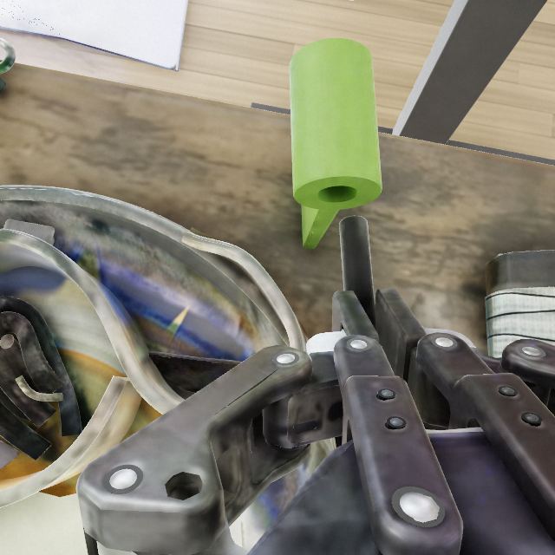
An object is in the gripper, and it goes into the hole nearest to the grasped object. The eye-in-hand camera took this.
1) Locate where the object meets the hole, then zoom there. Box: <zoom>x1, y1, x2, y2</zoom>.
<zoom>280, 140, 470, 330</zoom>
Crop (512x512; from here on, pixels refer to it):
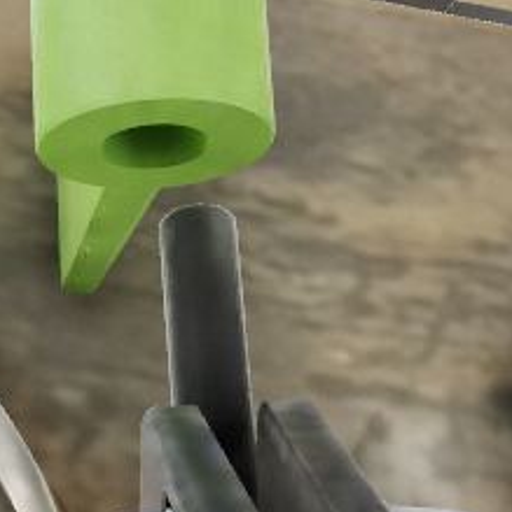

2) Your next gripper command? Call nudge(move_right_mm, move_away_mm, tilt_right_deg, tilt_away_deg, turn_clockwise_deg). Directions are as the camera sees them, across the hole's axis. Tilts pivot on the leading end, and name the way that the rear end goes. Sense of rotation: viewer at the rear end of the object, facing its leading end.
nudge(-5.0, -2.6, -1, 2, 0)
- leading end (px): (196, 213)
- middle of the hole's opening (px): (154, 147)
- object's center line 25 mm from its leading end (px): (210, 397)
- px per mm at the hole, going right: 7.6
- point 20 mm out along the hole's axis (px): (161, 292)
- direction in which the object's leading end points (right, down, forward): [-0.04, -0.97, 0.26]
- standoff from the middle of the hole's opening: 9 mm
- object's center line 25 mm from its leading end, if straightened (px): (207, 398)
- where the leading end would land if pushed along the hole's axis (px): (192, 151)
